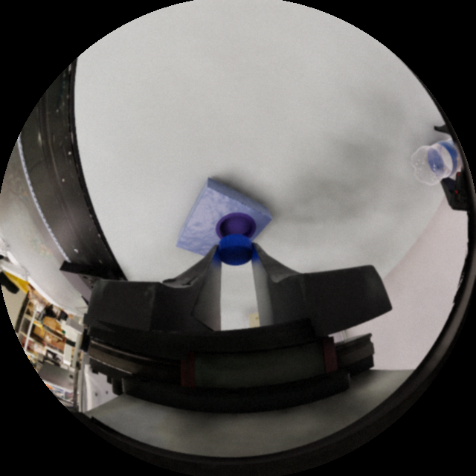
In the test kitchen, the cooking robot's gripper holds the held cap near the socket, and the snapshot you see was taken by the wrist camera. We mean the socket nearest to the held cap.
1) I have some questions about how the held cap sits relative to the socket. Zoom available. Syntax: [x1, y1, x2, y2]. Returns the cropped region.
[190, 170, 290, 270]
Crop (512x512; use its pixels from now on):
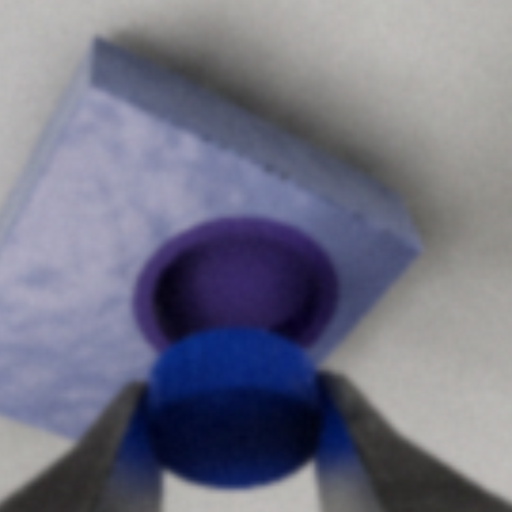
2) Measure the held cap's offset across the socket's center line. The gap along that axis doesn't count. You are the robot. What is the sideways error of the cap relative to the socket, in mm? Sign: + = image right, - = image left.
-2.7 mm
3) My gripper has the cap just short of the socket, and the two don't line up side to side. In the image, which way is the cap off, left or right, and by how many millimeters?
Left, 2.7 mm
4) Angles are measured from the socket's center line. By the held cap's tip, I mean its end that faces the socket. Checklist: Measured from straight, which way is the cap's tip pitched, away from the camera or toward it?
The tip is pitched 4° toward the camera.
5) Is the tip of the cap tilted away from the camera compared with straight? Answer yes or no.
no
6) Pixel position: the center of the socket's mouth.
(236, 302)
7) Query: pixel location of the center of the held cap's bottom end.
(233, 387)
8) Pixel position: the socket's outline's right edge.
(320, 291)
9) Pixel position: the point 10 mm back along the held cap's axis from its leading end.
(234, 432)
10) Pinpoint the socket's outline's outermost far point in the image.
(244, 362)
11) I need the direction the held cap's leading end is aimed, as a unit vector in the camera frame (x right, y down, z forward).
[-0.04, -0.73, 0.68]
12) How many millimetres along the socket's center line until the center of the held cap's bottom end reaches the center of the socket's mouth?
22.6 mm
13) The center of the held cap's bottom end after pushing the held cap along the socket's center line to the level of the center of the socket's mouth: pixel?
(222, 304)
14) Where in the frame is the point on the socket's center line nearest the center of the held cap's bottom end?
(248, 385)
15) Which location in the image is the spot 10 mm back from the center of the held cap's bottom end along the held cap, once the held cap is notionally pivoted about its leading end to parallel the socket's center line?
(238, 429)
